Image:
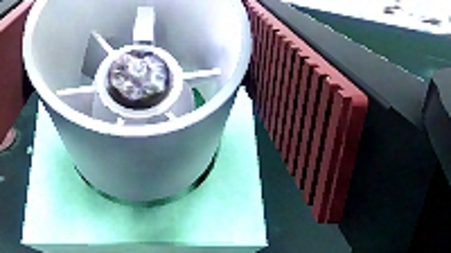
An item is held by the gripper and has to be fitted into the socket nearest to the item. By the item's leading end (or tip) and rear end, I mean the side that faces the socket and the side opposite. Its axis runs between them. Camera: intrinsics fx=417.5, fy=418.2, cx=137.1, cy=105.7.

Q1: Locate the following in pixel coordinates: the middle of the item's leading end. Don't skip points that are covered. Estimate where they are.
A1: (141, 125)
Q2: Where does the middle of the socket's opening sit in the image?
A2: (143, 129)
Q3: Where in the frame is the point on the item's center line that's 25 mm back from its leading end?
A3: (139, 91)
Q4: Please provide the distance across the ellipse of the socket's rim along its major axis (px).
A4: 155
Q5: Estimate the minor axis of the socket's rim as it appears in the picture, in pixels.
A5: 144
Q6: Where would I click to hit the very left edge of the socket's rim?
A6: (67, 139)
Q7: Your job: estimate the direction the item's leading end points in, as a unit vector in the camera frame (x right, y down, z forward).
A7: [0.03, 0.47, 0.88]
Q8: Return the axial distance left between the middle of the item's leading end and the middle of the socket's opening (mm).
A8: 3.5
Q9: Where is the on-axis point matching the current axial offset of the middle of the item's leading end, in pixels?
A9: (143, 126)
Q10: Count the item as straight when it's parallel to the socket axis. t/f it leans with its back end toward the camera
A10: false
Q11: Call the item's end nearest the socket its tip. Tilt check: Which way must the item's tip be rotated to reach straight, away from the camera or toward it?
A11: The tip must be rotated 3° away from the camera.
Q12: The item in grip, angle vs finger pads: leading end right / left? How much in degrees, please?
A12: 0 deg
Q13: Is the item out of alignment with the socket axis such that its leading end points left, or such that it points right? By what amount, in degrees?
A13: 2 deg left
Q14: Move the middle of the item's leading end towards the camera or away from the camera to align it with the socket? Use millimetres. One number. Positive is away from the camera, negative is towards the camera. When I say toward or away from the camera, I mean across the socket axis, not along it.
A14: -0.4
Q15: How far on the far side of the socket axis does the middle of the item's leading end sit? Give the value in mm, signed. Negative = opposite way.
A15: 0.4
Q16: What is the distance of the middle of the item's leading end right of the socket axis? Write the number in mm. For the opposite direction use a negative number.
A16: -0.6
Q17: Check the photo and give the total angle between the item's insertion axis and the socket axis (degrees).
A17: 3
